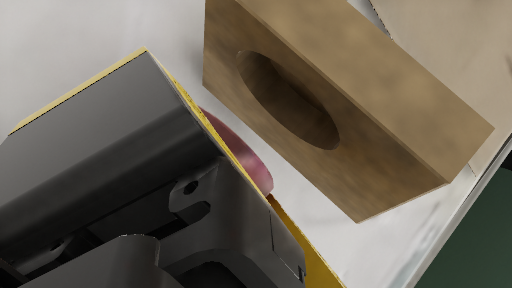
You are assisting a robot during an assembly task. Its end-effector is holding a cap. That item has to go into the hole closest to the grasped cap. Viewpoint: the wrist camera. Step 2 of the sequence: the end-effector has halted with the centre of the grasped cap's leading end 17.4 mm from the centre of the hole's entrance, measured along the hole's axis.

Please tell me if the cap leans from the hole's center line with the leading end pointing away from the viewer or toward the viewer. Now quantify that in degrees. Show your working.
If it were straight, the cap would be seen about 78° from end-on
It's seen about 78° from end-on
Its rear end leans 78 - 78 = 0°
Answer: 0°
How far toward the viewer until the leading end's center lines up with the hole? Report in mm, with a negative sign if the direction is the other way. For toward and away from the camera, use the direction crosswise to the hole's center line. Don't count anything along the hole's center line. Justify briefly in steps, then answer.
Leading end at (229, 144), hole at (286, 101)
Gap along the axis ≈ 17.4 mm
Pushed straight in, it lands at (273, 98)
Its miss has a component of 6.3 px away from the viewer
Scale that way ≈ 1.22 px/mm
Offset = 6.3 / 1.22 = 5.2 mm
Answer: 5.2
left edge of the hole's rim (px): (236, 54)
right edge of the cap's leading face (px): (274, 187)
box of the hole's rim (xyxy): [236, 50, 339, 150]
